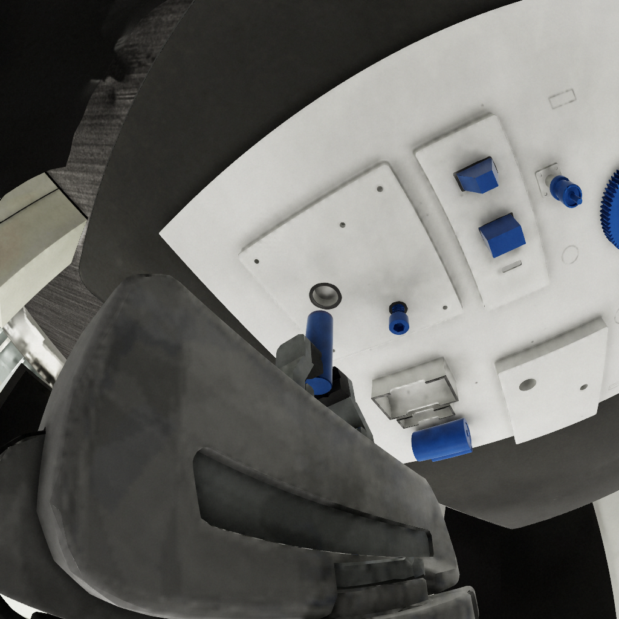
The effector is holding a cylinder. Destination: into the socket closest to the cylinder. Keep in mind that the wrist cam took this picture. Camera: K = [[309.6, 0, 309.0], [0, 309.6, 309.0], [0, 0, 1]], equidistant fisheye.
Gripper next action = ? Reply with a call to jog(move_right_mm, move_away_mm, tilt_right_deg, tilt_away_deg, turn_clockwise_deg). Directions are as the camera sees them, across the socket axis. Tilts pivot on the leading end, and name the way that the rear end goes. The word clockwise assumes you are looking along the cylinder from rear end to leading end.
jog(-0.3, -1.8, -7, 0, 0)

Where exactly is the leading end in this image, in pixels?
(320, 319)

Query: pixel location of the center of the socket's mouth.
(325, 296)

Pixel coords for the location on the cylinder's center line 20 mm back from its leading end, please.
(319, 343)

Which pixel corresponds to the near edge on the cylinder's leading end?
(322, 309)

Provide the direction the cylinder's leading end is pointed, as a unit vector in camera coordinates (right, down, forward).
[0.06, -0.64, 0.77]

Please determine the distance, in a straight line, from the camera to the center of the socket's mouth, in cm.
20.5 cm

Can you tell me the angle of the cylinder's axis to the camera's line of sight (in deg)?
42

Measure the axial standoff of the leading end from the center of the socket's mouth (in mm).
22

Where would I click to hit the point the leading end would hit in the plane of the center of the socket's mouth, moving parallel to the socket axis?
(325, 298)

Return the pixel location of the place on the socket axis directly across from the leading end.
(320, 317)
